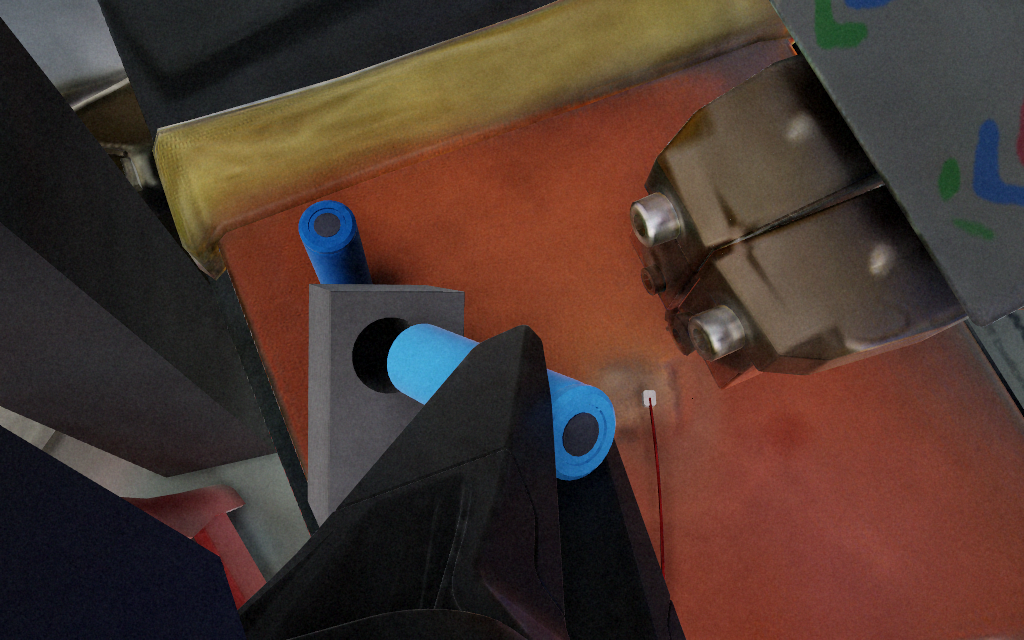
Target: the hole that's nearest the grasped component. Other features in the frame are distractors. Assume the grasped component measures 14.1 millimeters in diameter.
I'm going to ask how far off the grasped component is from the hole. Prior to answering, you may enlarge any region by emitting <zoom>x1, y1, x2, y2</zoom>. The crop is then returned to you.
<zoom>320, 290, 470, 440</zoom>
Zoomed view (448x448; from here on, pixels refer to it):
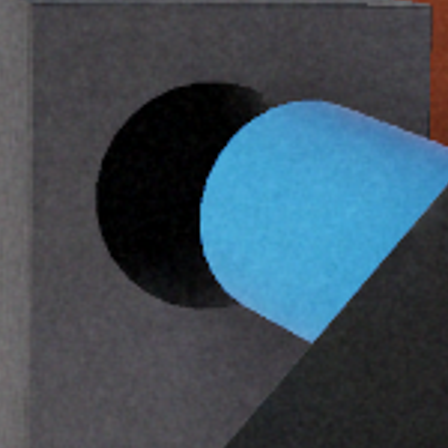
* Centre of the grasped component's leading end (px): (294,205)
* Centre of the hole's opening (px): (210,195)
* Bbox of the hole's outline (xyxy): [96, 82, 321, 308]
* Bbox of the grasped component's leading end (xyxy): [194, 97, 389, 313]
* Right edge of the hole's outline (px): (322,190)
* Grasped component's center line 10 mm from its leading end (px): (371,241)
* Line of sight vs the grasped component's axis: 31 deg
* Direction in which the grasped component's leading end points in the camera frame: [-0.56, -0.18, 0.81]

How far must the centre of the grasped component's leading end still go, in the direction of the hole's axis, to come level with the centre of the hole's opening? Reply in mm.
Hard to tell from nearly end-on: about 0 to 18 mm. A side view would settle it.
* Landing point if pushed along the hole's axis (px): (244,180)
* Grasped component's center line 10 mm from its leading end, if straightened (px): (335,226)

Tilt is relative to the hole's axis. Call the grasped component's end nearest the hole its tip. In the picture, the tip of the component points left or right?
left

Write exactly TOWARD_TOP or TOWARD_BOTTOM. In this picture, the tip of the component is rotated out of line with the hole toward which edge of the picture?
TOWARD_TOP

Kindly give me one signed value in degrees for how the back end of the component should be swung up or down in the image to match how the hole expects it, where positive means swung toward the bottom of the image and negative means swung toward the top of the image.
-6°

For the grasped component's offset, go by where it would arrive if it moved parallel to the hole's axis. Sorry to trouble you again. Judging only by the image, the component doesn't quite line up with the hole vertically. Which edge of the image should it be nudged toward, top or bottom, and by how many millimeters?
Bottom, 0.9 mm

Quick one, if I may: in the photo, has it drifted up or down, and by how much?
Up, 0.9 mm
